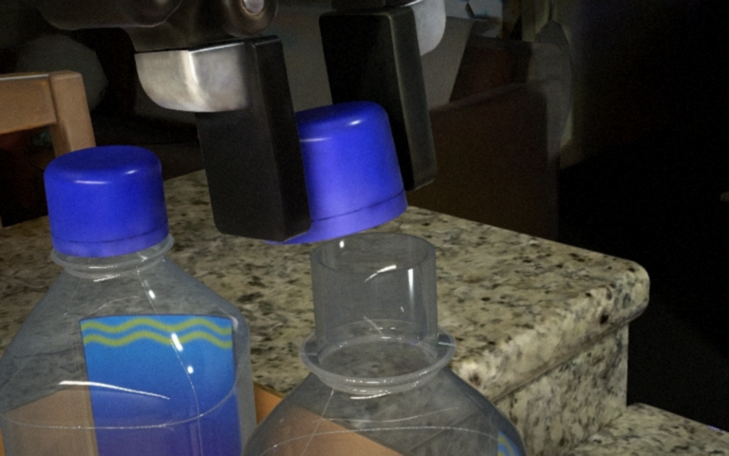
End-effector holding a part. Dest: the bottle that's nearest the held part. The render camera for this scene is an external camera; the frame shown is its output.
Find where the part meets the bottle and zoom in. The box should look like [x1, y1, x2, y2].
[190, 30, 540, 380]
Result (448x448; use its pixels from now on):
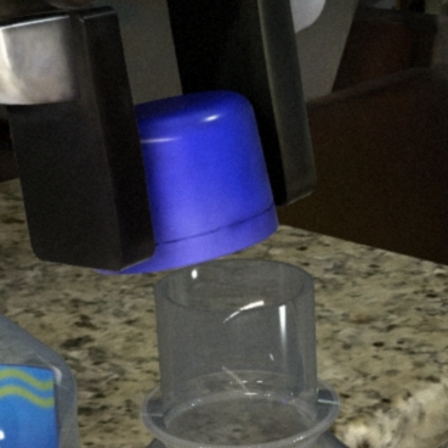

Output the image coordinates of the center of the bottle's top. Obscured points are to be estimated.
[234, 284]

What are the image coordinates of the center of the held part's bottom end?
[184, 245]

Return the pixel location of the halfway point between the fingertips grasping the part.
[184, 227]

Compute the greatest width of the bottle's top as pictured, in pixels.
160

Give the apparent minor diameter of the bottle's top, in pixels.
56

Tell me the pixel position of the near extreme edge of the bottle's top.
[237, 314]

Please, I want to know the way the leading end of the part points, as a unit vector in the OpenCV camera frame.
[0.21, 0.96, 0.21]

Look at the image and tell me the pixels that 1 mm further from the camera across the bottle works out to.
2.2

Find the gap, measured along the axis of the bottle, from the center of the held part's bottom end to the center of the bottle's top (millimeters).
5.6

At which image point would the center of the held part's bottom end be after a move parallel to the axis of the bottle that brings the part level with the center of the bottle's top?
[186, 278]

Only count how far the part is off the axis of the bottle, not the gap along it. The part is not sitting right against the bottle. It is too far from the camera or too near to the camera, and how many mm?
Too far from the camera, by 4.0 mm.

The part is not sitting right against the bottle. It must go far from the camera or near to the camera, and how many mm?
Near to the camera, by 4.0 mm.

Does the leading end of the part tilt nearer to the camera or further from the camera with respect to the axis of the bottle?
nearer

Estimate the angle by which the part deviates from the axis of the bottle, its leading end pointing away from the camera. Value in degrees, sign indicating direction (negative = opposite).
-7

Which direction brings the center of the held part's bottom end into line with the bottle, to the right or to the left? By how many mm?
7.4 mm right

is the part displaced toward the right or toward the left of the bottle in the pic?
toward the left
